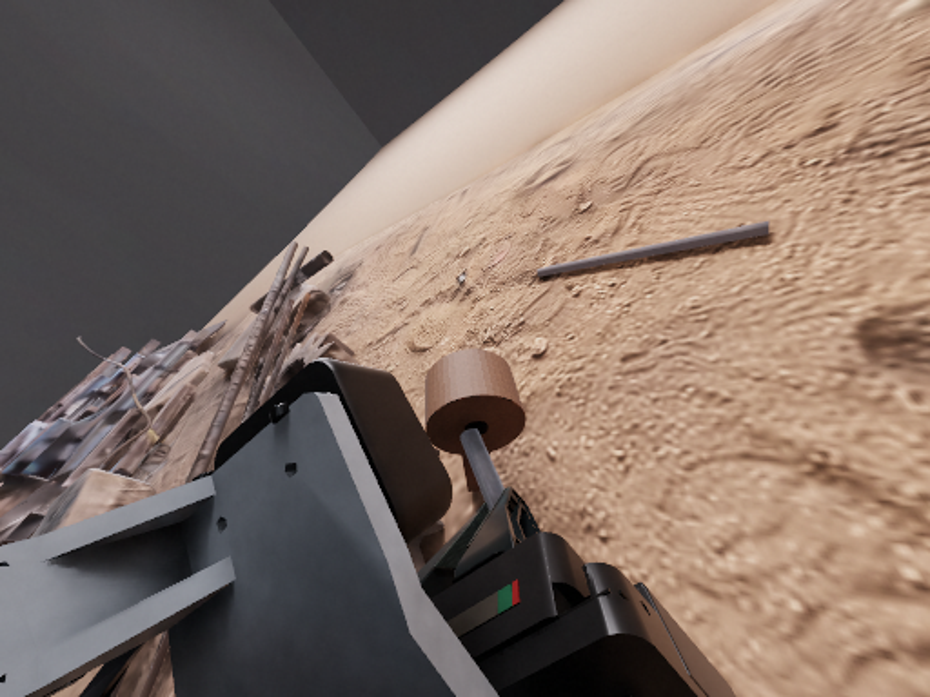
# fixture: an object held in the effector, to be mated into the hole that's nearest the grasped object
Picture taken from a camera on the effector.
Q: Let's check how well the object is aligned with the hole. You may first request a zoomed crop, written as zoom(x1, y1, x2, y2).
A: zoom(370, 380, 560, 570)
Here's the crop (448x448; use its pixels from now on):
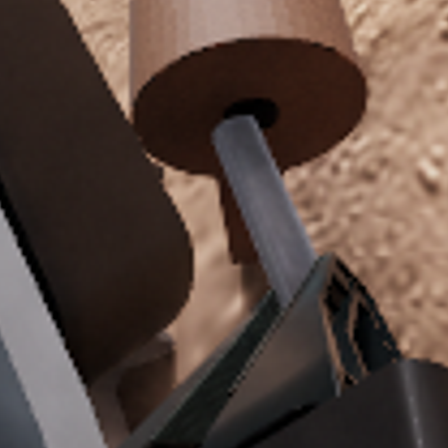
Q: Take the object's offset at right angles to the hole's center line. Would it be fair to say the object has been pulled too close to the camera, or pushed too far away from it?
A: pulled
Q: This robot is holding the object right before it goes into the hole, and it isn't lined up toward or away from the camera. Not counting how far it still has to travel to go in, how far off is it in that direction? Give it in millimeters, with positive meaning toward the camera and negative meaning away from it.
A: +4.3 mm
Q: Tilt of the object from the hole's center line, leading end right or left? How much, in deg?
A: Left, 14°
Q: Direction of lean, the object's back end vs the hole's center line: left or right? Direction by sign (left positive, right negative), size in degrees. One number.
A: -14
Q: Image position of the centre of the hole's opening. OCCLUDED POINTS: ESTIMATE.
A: (250, 116)
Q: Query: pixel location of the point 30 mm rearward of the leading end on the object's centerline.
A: (280, 238)
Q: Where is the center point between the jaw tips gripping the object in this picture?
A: (311, 300)
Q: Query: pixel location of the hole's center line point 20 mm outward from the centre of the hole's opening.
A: (261, 184)
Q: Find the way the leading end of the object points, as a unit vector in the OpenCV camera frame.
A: [-0.35, -0.64, 0.69]
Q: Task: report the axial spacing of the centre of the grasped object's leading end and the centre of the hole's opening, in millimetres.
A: 6.3 mm
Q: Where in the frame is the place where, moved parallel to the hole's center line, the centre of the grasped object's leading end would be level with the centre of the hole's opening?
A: (231, 109)
